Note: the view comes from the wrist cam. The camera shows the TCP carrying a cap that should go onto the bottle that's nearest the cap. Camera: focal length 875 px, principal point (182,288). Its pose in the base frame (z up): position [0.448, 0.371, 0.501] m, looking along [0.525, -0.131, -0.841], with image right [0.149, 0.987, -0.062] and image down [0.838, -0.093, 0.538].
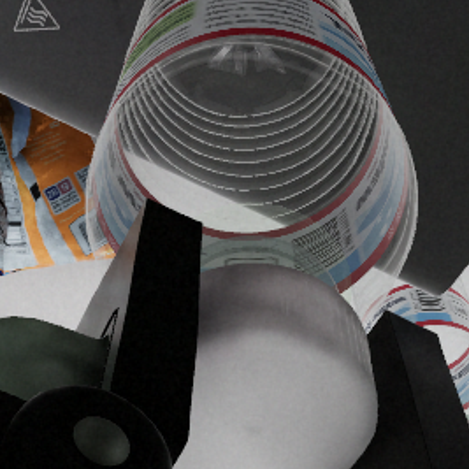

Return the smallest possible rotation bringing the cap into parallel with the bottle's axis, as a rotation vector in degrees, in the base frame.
[0, 0, 0]
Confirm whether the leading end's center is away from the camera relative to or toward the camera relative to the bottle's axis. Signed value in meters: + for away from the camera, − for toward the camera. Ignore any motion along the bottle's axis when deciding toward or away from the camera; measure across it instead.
-0.0145
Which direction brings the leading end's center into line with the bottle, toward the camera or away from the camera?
away
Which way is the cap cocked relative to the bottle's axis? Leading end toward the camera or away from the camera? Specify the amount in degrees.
0°
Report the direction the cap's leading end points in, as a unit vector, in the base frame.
[0.00, -0.01, -1.00]
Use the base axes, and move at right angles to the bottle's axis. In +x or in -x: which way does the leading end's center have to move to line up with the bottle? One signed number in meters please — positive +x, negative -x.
+0.0144
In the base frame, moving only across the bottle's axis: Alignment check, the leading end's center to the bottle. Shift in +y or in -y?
-y
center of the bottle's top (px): (250,318)
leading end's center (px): (251,362)
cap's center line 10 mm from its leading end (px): (252,418)
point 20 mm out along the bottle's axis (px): (251,401)
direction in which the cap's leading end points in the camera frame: [0.05, -0.54, 0.84]
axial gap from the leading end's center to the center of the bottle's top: 0.0301 m
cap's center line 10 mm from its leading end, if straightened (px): (252,418)
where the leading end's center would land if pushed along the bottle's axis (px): (250,237)
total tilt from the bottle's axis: 0°
